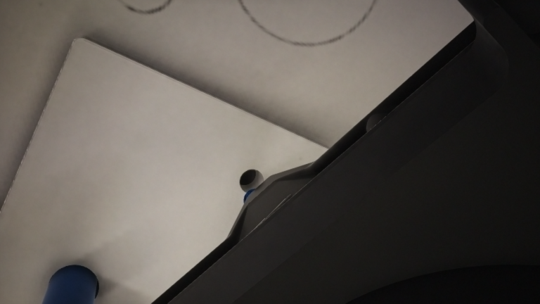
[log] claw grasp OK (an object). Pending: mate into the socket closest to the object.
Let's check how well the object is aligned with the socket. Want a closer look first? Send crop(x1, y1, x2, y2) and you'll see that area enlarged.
crop(200, 140, 300, 240)
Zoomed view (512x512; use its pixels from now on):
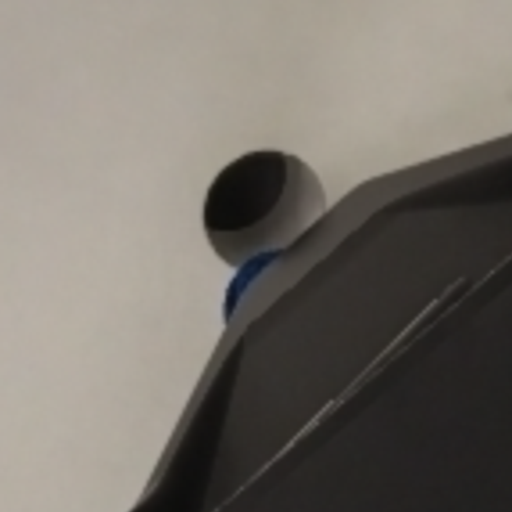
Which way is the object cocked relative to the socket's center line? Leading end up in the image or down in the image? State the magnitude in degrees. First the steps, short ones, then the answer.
Leading end at x=276, y=307
10 mm back along its center line: x=319, y=320
If it were straight, that would be at x=307, y=345
The difference has a component of 22.7 px up in the image
At about 14.55 px/mm, that's 22.7 / 14.55 = 1.6 mm
Its back end leans asin(1.6 / 10) = 9° that way, so its leading end points down in the image
=> down, 9°
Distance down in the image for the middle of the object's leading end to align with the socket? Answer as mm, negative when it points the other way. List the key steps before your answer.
Leading end at x=276, y=307, socket at x=266, y=212
Gap along the axis ≈ 6.8 mm
Pushed straight in, it lands at x=256, y=284
Its miss has a component of 70.8 px down in the image
Scale that way ≈ 13.5 px/mm
Offset = 70.8 / 13.5 = 5.2 mm
=> -5.2
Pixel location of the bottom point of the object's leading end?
x=279, y=366
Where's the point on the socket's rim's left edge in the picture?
x=204, y=216
